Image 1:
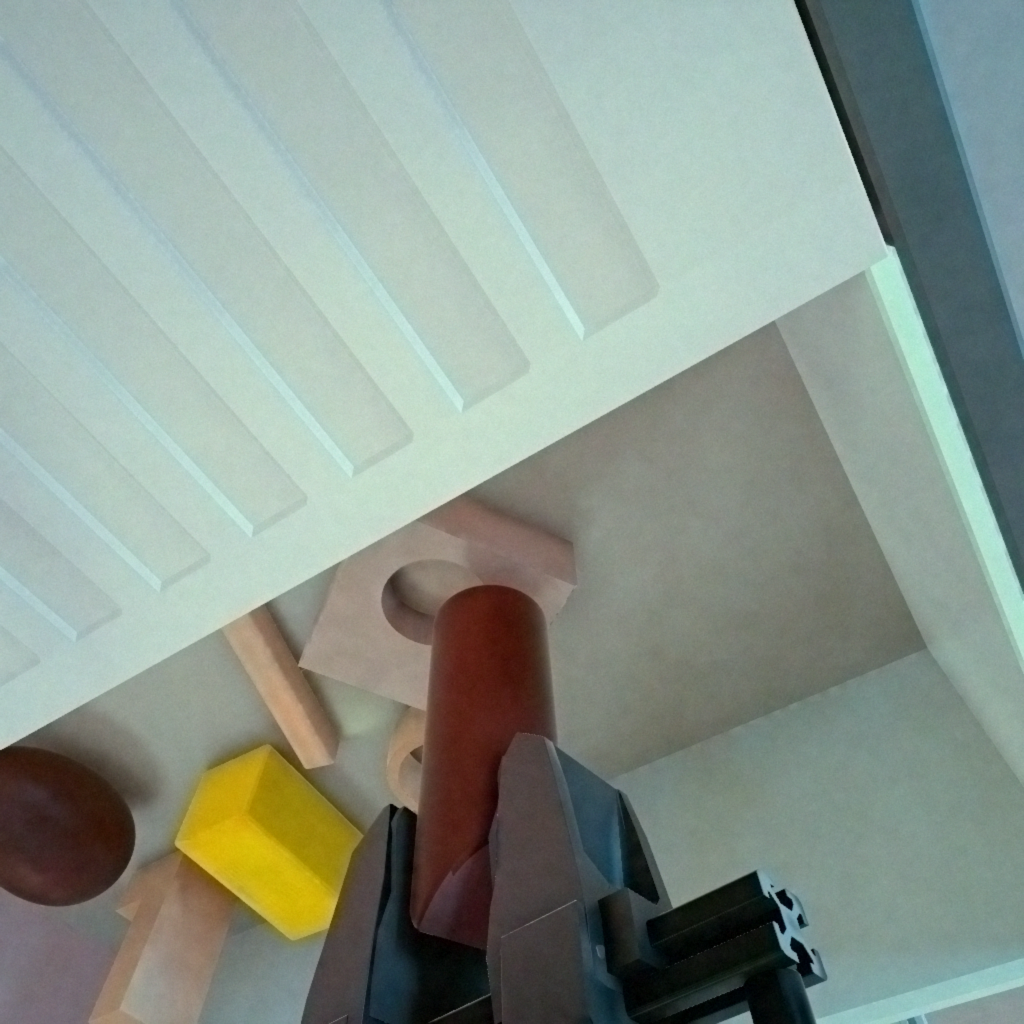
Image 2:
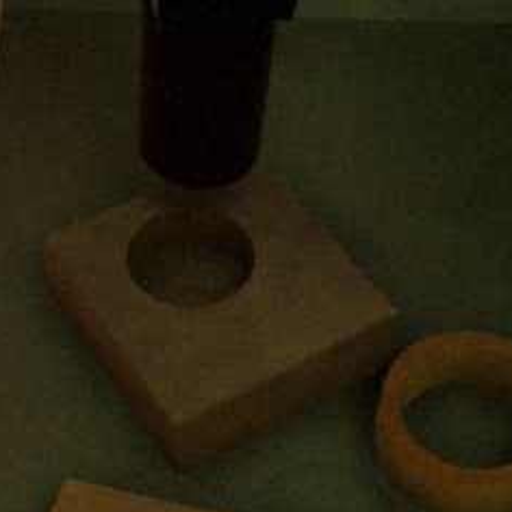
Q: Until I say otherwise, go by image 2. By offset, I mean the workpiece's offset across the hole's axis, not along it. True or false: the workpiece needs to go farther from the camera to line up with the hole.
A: False
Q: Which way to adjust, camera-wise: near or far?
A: Near.
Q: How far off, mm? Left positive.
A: -3 mm
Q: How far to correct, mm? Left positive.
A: 3 mm
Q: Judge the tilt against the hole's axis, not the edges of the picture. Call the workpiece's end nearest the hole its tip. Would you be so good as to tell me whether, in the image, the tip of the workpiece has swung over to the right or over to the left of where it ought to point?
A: It has swung 4° over to the left.
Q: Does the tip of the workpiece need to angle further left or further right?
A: Further right
